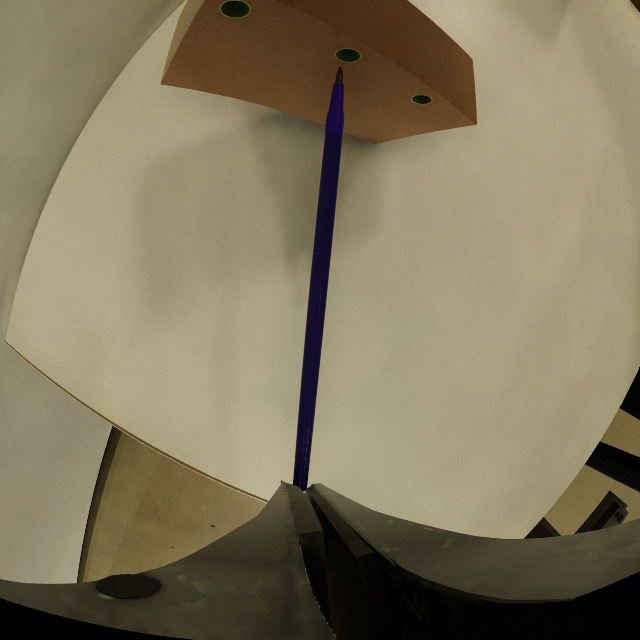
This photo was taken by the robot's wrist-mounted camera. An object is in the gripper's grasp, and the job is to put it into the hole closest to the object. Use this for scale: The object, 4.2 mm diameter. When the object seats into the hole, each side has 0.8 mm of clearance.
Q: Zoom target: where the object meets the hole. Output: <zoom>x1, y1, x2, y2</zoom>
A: <zoom>280, 30, 420, 170</zoom>
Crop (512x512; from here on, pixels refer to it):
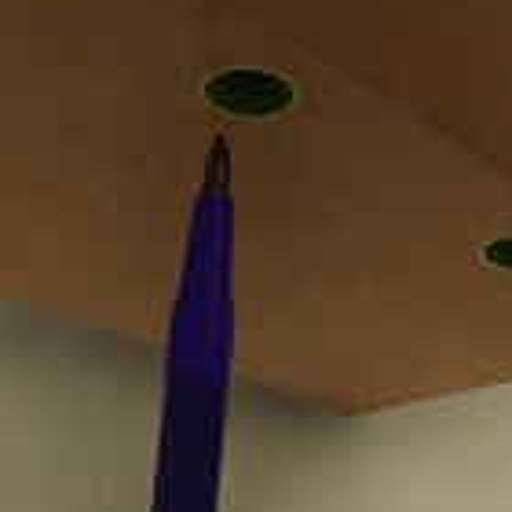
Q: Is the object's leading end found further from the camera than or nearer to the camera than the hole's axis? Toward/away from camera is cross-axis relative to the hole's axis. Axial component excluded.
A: Further
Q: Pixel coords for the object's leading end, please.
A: (221,137)
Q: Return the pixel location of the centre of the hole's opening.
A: (248,93)
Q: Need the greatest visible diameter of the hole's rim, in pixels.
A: 89 px
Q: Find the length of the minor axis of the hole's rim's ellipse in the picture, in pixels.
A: 46 px
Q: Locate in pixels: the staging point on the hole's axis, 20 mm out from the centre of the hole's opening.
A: (231,349)
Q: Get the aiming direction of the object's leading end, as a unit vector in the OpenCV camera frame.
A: [0.10, -0.97, -0.20]
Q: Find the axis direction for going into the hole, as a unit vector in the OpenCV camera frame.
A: [0.07, -0.98, -0.20]
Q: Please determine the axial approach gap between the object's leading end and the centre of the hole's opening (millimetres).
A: 2.7 mm
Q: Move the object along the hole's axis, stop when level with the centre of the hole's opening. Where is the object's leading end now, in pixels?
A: (223,106)
